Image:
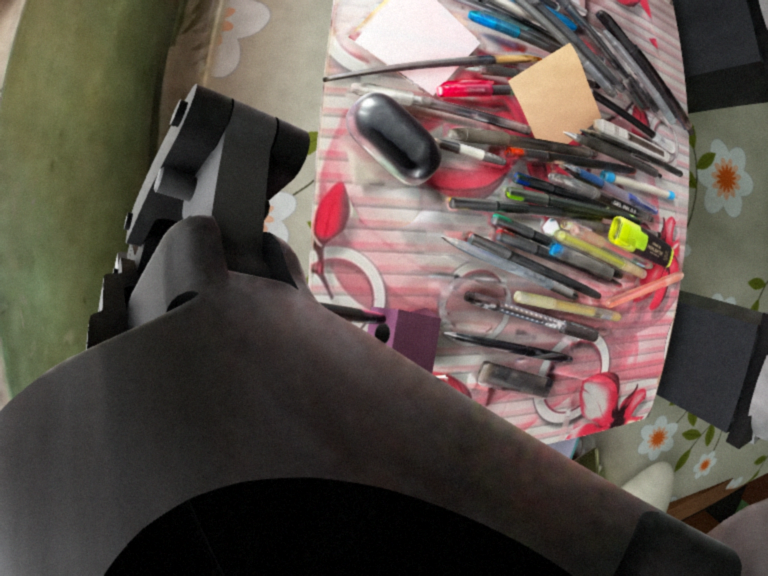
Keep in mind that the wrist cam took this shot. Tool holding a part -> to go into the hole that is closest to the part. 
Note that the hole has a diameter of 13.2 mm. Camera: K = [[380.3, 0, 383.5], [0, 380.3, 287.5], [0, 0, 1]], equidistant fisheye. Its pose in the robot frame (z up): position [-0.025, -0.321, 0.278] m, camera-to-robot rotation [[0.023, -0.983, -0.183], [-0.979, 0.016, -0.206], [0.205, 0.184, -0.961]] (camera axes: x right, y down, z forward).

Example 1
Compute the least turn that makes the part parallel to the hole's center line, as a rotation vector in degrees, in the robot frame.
[-4, 2, -1]

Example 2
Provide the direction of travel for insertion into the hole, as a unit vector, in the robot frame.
[-0.30, -0.83, -0.47]

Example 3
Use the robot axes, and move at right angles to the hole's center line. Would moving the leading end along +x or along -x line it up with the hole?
-x

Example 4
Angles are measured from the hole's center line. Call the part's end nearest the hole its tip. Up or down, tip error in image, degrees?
Up 2°

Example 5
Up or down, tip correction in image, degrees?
Down 2°

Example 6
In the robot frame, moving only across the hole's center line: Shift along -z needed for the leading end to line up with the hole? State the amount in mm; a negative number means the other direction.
-3

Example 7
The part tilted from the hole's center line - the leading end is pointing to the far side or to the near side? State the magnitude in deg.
Far side, 4°

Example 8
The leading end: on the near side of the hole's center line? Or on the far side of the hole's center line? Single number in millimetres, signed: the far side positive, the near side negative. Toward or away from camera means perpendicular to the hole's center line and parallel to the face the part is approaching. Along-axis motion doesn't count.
1
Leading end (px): (383, 319)
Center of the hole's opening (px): (382, 334)
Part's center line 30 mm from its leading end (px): (349, 314)
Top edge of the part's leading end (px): (383, 313)
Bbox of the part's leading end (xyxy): [379, 313, 387, 324]
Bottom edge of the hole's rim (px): (380, 344)
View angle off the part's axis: 42°
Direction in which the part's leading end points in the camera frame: [0.67, 0.15, 0.73]
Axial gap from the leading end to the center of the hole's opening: 1 mm
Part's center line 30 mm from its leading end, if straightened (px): (347, 312)
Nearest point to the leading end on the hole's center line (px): (381, 333)
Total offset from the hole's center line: 10 mm
